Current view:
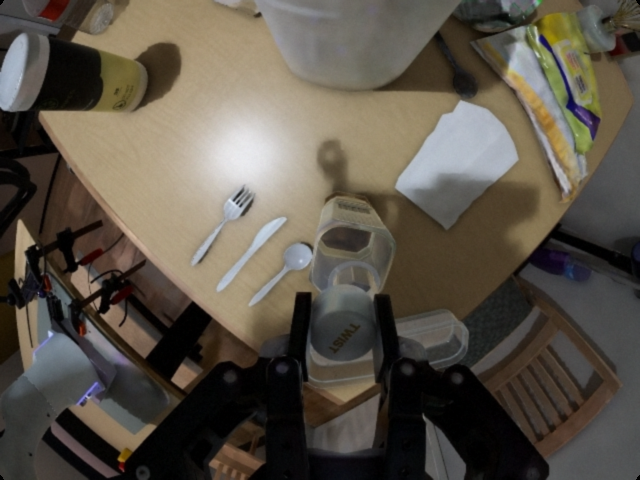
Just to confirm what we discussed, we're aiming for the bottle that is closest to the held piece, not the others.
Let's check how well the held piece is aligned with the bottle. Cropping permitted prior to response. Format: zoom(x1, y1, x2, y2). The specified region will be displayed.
zoom(290, 240, 420, 370)
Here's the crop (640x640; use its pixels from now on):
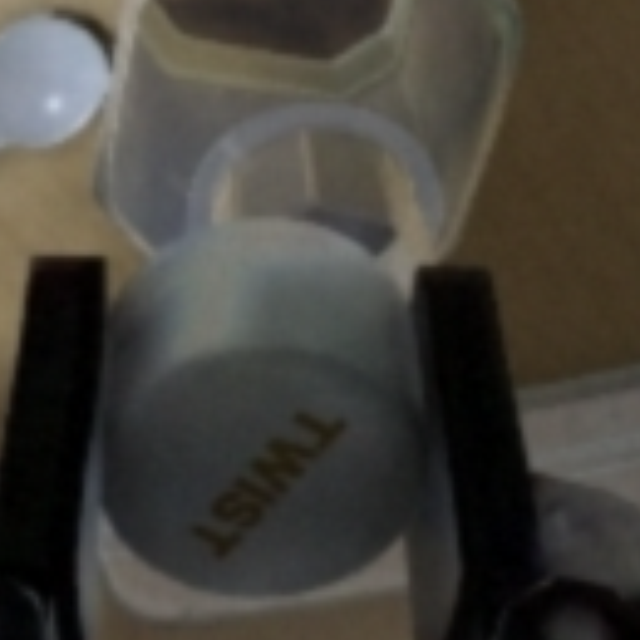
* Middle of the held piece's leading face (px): (258, 354)
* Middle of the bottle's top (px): (323, 301)
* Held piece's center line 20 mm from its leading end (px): (260, 474)
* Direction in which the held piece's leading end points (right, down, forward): [0.06, -0.30, 0.95]
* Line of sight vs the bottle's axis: 31.1 deg
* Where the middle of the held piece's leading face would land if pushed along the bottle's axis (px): (256, 281)
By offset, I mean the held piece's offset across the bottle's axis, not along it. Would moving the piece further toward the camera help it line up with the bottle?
No
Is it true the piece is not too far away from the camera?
Yes
